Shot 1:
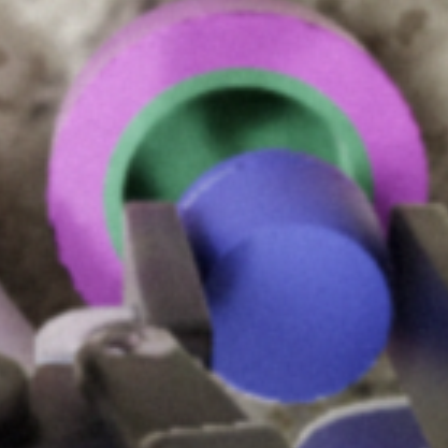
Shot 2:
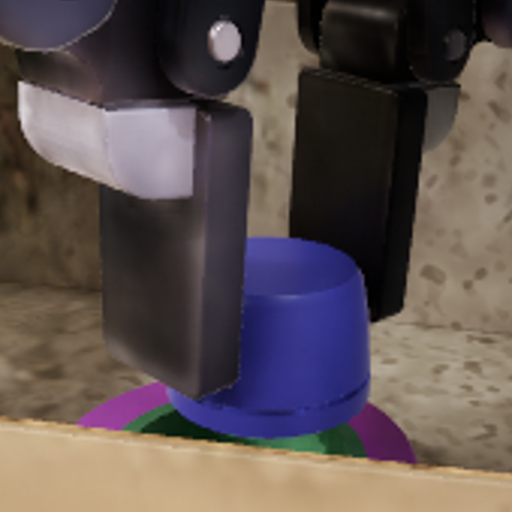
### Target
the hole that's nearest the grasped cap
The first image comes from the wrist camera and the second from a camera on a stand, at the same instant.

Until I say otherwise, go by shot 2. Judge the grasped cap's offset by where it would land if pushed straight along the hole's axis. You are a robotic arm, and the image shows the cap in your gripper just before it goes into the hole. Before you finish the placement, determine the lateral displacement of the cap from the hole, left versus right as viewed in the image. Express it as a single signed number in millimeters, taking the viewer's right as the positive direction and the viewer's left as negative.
+4.9 mm
